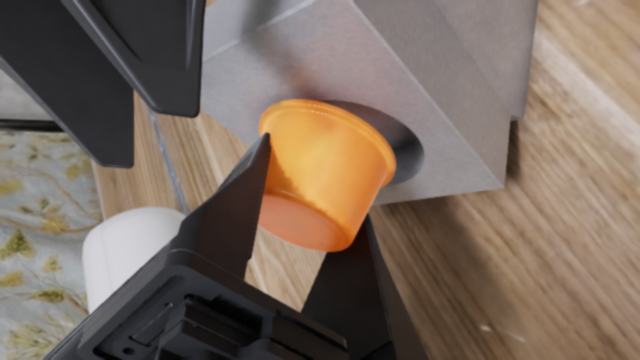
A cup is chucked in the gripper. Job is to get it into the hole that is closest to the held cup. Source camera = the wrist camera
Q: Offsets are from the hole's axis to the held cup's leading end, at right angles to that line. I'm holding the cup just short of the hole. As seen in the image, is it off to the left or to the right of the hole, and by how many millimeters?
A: To the left, 10.0 mm
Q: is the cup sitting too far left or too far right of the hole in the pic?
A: too far left
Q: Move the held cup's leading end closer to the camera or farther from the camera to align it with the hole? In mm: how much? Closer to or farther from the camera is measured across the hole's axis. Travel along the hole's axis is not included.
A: farther, 1.6 mm
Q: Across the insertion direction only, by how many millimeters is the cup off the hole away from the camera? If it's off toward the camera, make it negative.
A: -1.6 mm
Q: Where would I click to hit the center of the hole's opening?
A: (350, 148)
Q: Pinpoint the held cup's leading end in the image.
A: (326, 148)
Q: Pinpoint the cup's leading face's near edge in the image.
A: (336, 106)
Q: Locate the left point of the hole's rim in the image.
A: (279, 128)
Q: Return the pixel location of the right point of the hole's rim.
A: (421, 168)
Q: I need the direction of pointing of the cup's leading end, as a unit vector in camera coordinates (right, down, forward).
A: [0.34, -0.82, 0.46]
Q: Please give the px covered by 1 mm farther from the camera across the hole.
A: 1.2
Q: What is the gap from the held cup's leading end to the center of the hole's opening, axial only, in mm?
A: 4.2 mm
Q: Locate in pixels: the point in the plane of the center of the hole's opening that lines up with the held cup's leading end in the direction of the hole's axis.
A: (328, 140)
